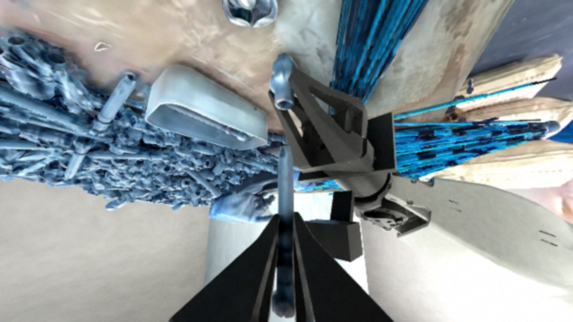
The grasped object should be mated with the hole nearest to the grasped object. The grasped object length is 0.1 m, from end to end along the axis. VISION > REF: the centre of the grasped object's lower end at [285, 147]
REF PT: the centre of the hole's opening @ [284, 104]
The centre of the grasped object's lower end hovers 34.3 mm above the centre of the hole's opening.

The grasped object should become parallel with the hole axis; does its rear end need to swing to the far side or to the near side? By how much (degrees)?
2 degrees to the near side

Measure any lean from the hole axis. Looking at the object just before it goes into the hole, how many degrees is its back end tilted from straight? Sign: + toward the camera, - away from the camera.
-2°

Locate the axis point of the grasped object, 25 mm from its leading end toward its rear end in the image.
[285, 182]

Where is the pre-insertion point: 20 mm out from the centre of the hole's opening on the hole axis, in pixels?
[284, 128]

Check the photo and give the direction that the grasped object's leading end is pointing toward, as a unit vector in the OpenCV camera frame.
[-0.01, -0.98, 0.22]

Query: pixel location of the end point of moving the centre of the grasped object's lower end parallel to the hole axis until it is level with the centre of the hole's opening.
[284, 104]

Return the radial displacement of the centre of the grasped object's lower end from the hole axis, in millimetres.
0.6
